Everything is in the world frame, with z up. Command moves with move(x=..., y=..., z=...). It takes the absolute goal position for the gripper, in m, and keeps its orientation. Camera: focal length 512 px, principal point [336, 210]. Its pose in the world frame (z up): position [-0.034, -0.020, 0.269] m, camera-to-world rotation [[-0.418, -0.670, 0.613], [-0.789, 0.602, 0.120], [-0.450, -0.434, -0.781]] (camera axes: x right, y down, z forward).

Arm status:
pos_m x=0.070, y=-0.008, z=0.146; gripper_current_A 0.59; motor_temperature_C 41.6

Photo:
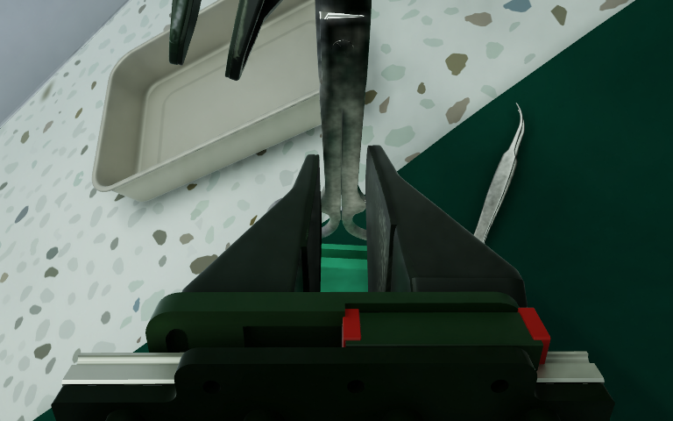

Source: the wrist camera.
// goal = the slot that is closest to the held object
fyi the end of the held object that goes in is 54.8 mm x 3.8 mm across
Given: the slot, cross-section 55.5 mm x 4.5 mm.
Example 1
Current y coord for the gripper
-0.008
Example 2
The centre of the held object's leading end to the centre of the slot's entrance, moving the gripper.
move(x=0.070, y=-0.004, z=0.135)
